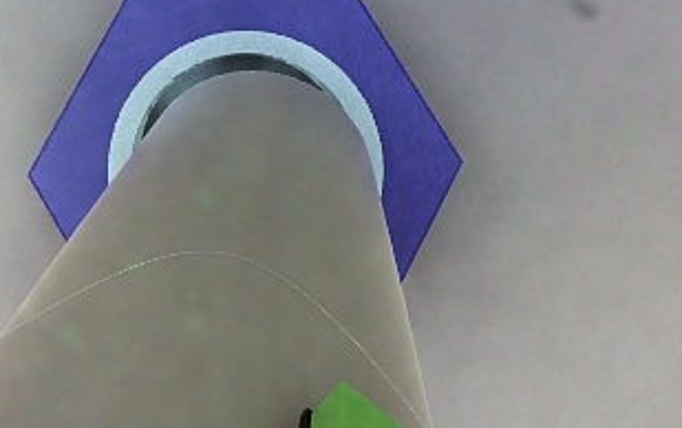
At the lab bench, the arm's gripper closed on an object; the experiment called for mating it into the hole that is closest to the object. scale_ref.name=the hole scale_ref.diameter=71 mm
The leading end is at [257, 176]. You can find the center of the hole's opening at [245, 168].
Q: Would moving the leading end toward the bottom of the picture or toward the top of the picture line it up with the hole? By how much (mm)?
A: 0.6 mm up
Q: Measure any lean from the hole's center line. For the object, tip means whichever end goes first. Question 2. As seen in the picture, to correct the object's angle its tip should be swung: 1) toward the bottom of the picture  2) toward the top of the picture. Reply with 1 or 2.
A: 1
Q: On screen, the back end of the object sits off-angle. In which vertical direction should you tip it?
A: Up
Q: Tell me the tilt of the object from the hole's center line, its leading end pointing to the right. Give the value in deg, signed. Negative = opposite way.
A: +8
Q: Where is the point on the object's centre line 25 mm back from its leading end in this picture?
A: [248, 220]
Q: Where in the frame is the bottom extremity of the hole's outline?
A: [246, 287]
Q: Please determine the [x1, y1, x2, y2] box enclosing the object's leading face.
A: [146, 69, 372, 276]
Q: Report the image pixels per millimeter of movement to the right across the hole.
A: 3.3
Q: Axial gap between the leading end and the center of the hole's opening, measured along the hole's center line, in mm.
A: Unclear from nearly end-on: probably 0 to 24 mm. A side view would help.
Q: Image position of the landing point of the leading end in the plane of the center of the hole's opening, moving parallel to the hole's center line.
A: [255, 170]
